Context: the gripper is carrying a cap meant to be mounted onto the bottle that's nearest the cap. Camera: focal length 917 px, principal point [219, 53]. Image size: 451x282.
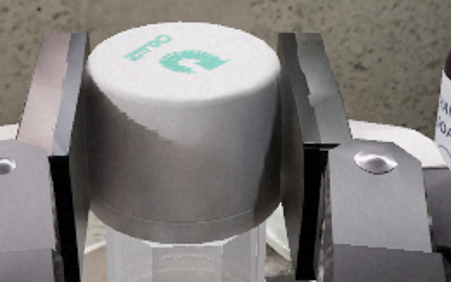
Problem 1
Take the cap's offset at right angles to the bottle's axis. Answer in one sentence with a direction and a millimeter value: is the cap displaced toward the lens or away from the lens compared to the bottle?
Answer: It is displaced 2.5 mm away from the lens.
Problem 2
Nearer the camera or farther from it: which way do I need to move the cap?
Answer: Nearer the camera.
